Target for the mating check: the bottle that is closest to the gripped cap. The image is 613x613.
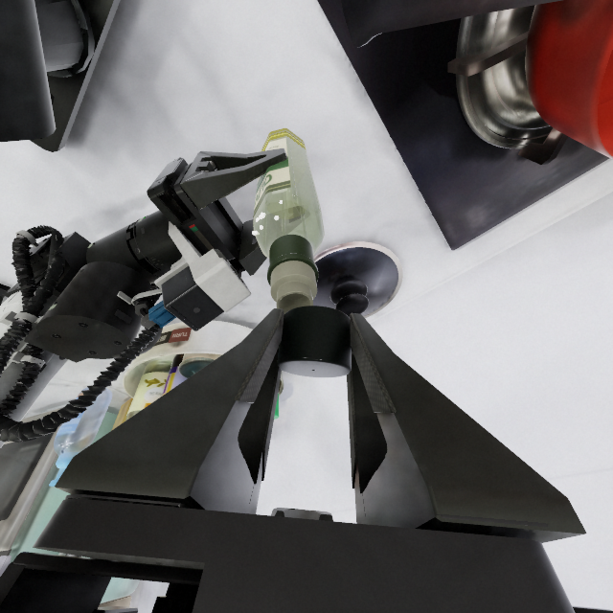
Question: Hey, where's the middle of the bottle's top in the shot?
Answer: [295, 305]
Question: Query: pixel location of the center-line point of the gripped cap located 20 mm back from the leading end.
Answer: [313, 365]
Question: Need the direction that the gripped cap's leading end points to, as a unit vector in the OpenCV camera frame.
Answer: [0.08, -0.89, 0.46]
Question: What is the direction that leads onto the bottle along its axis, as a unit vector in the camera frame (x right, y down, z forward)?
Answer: [-0.10, -0.74, 0.66]
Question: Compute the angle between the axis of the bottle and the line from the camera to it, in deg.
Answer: 47.8°
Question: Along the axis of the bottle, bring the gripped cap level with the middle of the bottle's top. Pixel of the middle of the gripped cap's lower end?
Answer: [312, 296]
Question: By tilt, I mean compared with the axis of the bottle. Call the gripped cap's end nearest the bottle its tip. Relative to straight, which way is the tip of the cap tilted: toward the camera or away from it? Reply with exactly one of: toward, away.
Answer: toward
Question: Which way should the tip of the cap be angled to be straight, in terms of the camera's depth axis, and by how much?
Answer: Away from the camera, 14.0°
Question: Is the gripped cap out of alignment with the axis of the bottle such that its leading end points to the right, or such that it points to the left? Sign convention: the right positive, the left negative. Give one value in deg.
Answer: 11.0
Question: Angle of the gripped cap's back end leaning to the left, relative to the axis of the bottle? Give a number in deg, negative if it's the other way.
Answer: 11.0
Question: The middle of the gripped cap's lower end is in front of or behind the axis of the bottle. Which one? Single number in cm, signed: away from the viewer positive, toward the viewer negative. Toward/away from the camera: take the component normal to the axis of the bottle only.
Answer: -0.46
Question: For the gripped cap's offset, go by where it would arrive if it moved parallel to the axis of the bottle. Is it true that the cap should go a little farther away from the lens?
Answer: Yes
